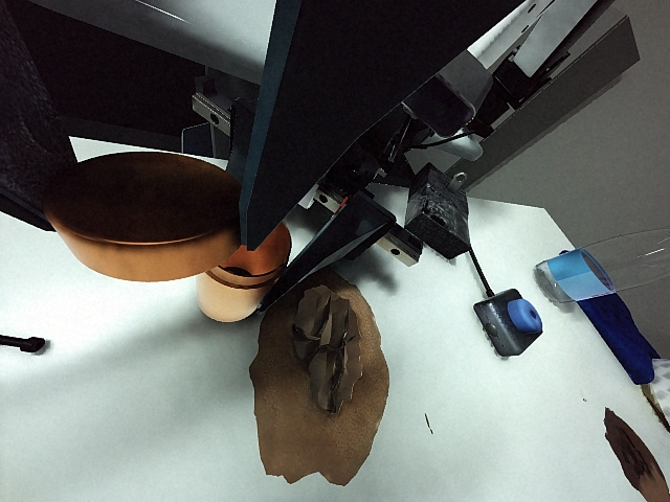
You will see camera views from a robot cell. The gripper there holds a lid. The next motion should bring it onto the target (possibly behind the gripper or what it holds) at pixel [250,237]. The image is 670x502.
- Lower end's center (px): [171, 225]
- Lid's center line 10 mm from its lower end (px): [162, 190]
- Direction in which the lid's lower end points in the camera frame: [-0.31, 0.67, 0.67]
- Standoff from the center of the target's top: 15.1 mm
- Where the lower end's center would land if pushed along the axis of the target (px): [176, 253]
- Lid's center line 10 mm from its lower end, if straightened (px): [166, 199]

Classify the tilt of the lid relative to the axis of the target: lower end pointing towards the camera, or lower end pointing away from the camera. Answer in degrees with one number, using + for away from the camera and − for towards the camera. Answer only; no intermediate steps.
-14

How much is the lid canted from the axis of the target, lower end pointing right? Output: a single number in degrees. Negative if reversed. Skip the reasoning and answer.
+7

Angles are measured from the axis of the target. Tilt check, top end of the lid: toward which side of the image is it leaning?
Left

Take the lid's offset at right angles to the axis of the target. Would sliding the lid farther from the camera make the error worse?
No
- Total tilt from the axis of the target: 16 degrees
